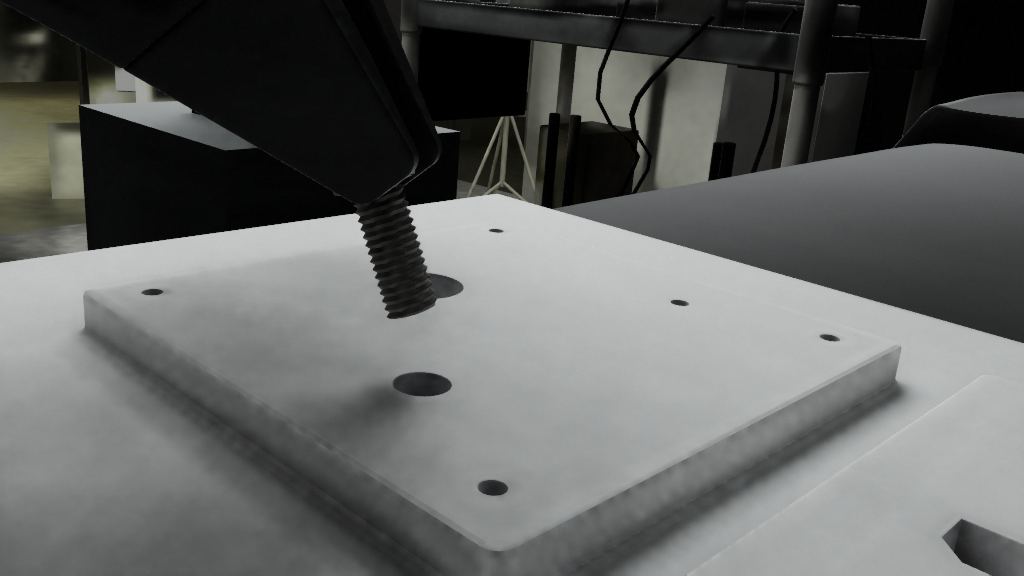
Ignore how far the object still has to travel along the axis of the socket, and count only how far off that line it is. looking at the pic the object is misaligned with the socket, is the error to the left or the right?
to the left
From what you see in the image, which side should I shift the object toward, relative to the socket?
The right
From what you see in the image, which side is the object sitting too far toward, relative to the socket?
The left
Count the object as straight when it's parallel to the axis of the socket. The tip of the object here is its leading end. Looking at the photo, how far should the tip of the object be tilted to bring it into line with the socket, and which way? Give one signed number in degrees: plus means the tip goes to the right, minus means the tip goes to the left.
-19°
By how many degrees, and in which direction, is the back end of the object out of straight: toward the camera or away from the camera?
7°, away from the camera
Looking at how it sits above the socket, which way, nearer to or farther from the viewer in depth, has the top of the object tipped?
Away from the viewer
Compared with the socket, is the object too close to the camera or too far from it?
Too far
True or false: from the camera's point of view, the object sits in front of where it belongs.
False
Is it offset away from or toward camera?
Away
